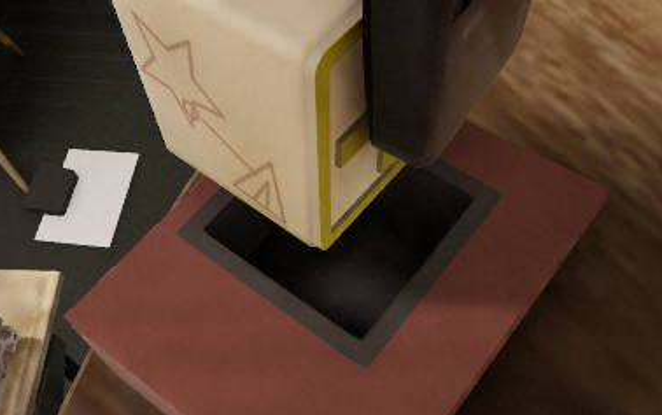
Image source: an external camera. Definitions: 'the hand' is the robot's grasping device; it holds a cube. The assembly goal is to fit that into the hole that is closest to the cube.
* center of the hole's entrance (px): (337, 214)
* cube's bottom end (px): (303, 136)
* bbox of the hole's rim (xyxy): [198, 110, 478, 340]
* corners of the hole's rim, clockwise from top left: (318, 110), (478, 194), (361, 340), (198, 233)
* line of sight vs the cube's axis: 45°
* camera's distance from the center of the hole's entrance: 9.3 cm
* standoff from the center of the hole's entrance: 10.0 mm
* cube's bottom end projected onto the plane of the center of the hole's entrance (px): (305, 181)
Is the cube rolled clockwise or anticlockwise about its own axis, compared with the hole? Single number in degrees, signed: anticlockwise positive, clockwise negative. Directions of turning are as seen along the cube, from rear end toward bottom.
-1
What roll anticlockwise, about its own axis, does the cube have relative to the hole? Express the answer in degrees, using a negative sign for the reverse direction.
-1
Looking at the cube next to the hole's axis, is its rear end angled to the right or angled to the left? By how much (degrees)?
0°
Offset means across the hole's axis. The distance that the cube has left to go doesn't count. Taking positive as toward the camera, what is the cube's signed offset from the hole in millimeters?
-6.8 mm
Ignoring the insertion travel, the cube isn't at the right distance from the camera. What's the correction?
Bring it closer to the camera.
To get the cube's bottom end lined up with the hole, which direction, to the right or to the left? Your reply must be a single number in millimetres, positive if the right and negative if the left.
5.2
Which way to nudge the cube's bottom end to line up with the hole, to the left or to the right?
right
